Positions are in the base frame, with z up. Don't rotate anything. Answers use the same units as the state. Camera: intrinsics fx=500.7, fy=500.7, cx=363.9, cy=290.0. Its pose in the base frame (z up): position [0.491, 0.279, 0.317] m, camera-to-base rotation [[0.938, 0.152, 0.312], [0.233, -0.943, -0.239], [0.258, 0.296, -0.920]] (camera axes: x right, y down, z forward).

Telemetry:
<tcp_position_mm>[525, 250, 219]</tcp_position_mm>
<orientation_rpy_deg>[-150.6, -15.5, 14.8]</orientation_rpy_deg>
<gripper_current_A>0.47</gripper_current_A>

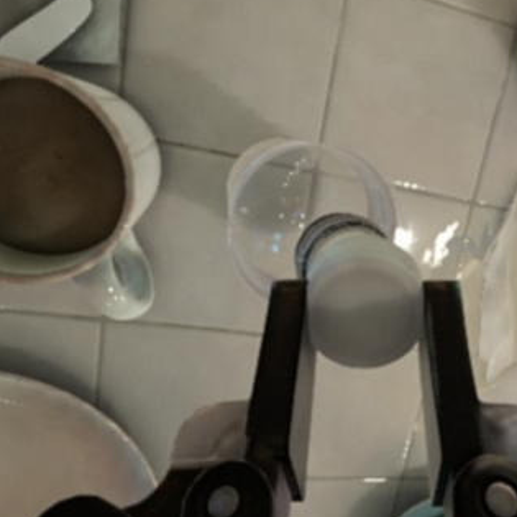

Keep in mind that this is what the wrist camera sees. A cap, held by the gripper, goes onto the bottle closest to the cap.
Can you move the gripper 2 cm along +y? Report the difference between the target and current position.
[0, 20, 0]
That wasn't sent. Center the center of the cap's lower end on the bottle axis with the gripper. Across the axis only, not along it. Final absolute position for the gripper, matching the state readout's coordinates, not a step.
[528, 249, 219]
